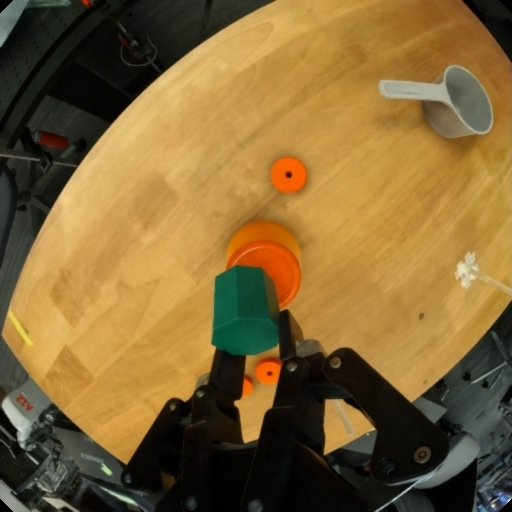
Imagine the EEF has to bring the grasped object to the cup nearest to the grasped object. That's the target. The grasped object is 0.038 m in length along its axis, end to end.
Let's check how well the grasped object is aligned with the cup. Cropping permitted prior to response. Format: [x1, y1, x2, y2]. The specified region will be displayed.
[170, 200, 330, 360]
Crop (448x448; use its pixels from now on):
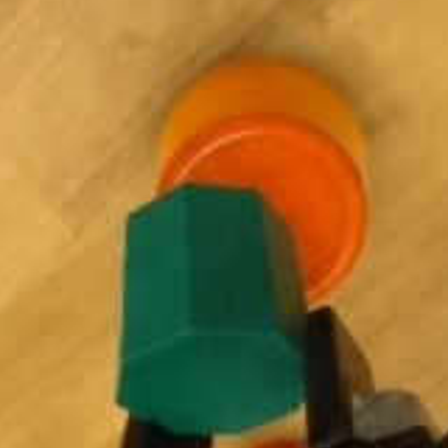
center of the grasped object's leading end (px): (205, 245)
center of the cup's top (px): (260, 225)
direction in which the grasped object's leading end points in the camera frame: [-0.09, -0.63, 0.77]

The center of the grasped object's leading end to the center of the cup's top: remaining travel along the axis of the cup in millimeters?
Hard to tell from this far: about 15 to 34 mm. A closer look would help.
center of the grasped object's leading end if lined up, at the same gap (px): (259, 254)
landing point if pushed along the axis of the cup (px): (213, 217)
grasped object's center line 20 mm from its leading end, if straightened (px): (197, 277)

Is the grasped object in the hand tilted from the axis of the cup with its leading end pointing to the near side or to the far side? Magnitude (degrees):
27 degrees to the near side

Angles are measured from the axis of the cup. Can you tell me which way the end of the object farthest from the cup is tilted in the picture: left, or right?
Right

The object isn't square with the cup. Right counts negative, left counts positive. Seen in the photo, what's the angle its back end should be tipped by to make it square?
11°
